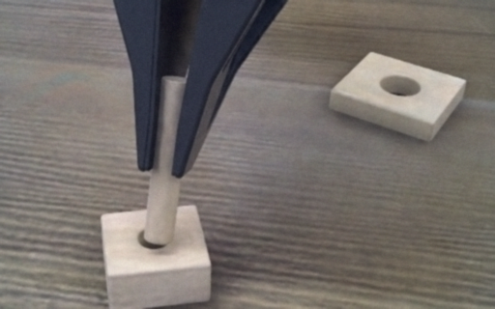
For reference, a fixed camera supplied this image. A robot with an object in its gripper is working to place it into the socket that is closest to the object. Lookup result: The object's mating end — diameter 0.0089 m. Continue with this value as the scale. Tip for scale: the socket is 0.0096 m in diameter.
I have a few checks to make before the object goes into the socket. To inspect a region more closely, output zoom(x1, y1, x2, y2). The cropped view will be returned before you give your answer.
zoom(50, 100, 220, 270)
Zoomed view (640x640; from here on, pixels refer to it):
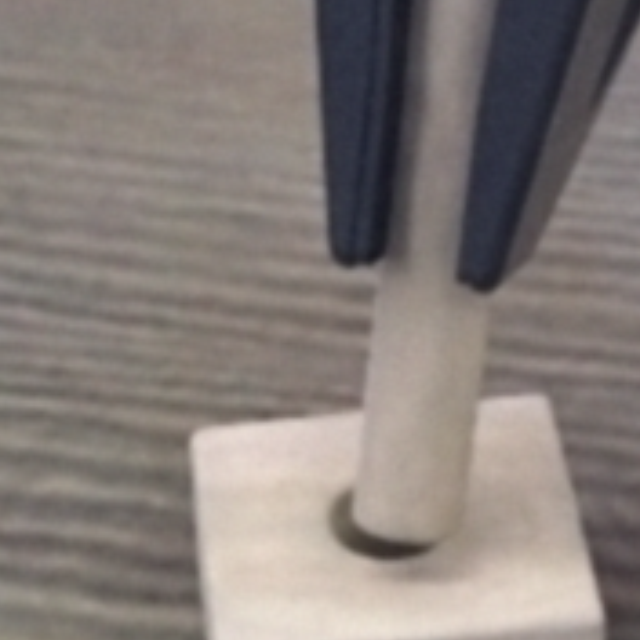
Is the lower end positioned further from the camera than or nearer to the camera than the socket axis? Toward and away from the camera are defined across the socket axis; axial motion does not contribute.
nearer
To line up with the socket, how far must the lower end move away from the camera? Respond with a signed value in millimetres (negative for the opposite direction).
4
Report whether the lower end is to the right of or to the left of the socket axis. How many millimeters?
1 mm right
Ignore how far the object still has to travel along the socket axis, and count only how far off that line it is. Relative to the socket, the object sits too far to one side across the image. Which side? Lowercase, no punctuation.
right
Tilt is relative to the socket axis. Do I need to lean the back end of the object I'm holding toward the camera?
Yes.
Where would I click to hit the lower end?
[407, 524]
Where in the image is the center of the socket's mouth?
[392, 514]
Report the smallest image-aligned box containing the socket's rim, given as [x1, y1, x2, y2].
[331, 474, 453, 555]
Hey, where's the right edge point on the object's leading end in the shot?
[462, 529]
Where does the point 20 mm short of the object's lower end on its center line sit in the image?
[434, 284]
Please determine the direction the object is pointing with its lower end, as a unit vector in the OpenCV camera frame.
[-0.13, 0.96, 0.25]
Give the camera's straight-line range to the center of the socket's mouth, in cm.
24.1 cm
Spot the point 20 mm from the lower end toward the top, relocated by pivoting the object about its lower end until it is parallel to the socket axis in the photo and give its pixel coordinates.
[403, 324]
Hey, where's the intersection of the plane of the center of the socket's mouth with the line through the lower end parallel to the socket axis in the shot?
[407, 548]
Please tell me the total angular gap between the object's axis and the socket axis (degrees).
20.9
